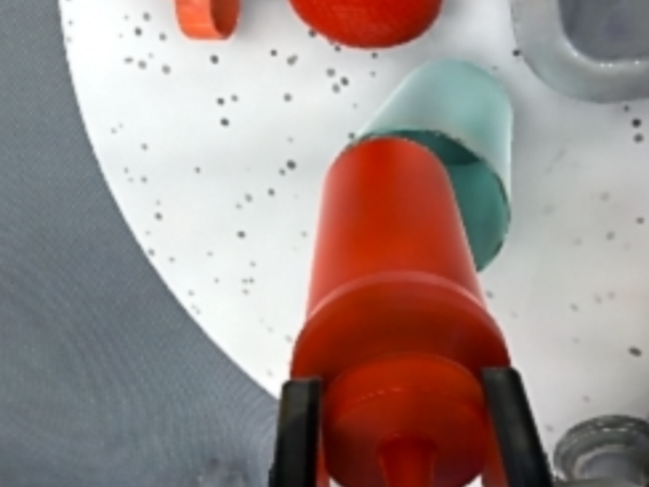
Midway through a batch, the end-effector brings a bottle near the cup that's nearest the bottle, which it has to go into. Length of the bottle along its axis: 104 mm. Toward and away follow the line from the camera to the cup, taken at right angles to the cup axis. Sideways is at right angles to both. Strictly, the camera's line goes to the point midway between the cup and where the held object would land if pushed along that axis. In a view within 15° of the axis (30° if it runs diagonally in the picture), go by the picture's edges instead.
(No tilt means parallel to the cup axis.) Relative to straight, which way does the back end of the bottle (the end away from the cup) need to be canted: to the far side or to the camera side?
Far side
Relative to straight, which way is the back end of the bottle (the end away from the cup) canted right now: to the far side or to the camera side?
Camera side
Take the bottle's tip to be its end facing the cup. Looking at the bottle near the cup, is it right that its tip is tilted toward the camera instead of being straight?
No
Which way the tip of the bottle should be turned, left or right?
It should be turned to the right.
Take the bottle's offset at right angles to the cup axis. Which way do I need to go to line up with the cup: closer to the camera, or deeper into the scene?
Deeper into the scene.
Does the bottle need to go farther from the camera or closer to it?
Farther from the camera, by 7.2 mm.
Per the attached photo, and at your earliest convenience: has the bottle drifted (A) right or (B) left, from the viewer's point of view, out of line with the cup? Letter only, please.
B
